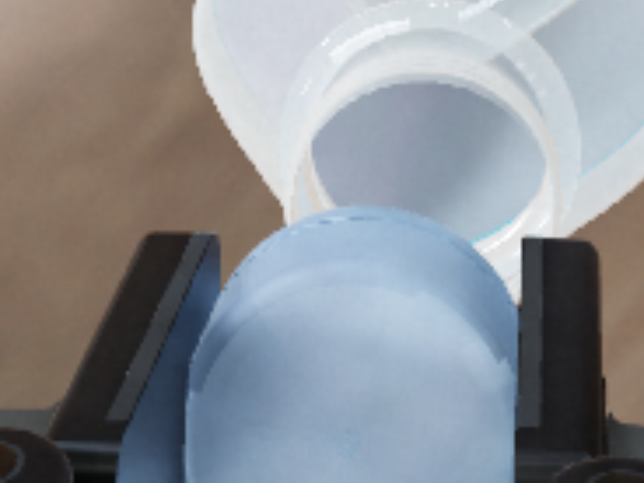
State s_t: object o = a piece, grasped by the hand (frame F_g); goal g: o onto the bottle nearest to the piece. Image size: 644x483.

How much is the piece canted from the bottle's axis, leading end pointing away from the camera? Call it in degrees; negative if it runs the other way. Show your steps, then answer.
Leading end at (367, 368)
10 mm back along its center line: (356, 414)
If it were straight, that would be at (358, 422)
The difference has a component of 7.7 px towards the camera
At about 11.03 px/mm, that's 7.7 / 11.03 = 0.7 mm
Its tail end leans asin(0.7 / 10) = 4° that way, so its leading end points away from the camera
Answer: 4
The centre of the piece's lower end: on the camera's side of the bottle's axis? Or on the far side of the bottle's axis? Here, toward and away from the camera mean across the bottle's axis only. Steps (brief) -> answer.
Leading end at (367, 368), bottle at (422, 207)
Gap along the axis ≈ 4.1 mm
Pushed straight on, it lands at (370, 348)
Its miss has a component of 146.1 px away from the camera
Scale that way ≈ 10.14 px/mm
Offset = 146.1 / 10.14 = 14.4 mm
Answer: Far side
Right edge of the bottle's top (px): (561, 226)
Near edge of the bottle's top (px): (441, 71)
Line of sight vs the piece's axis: 23°
